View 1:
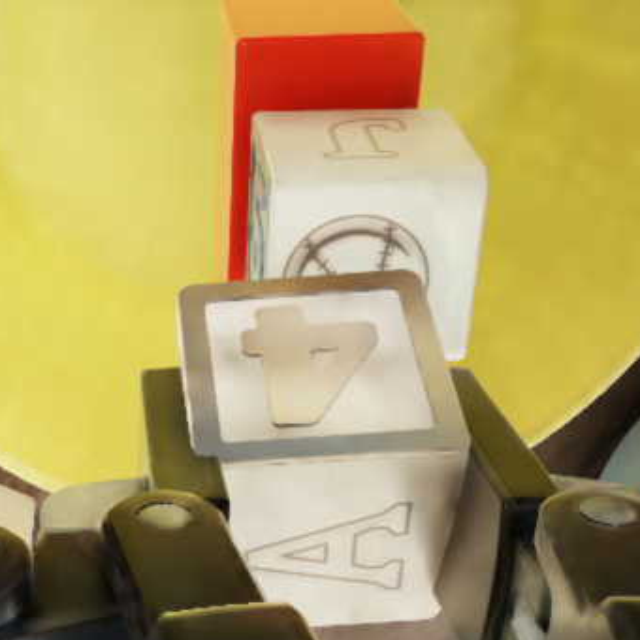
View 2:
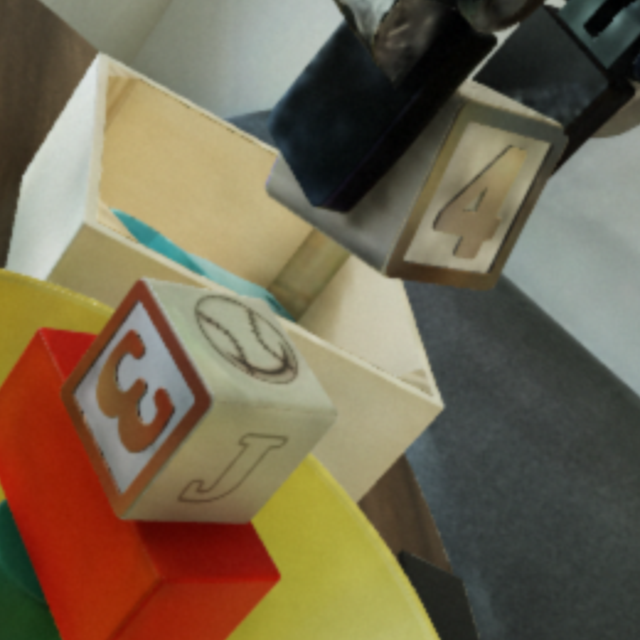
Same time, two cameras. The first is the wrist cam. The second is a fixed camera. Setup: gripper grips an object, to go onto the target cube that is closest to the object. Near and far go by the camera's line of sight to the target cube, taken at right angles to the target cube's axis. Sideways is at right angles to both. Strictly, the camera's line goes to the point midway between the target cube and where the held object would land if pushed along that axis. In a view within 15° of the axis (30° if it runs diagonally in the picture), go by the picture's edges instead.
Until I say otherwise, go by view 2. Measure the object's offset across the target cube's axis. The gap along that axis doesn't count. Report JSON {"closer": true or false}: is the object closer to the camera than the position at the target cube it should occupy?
{"closer": false}

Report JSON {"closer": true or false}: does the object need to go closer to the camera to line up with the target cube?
{"closer": true}

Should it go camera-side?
Yes.

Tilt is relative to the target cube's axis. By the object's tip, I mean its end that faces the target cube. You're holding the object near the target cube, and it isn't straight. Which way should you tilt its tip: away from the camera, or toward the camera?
away

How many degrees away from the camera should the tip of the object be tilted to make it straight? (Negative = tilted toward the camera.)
7°

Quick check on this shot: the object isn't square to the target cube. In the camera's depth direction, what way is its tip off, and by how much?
Toward the camera, 7°

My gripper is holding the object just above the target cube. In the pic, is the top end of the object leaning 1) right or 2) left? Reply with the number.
2

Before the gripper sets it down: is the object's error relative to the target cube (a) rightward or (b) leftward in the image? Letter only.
a

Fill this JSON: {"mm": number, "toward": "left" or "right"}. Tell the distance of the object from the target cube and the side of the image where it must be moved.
{"mm": 6.7, "toward": "left"}
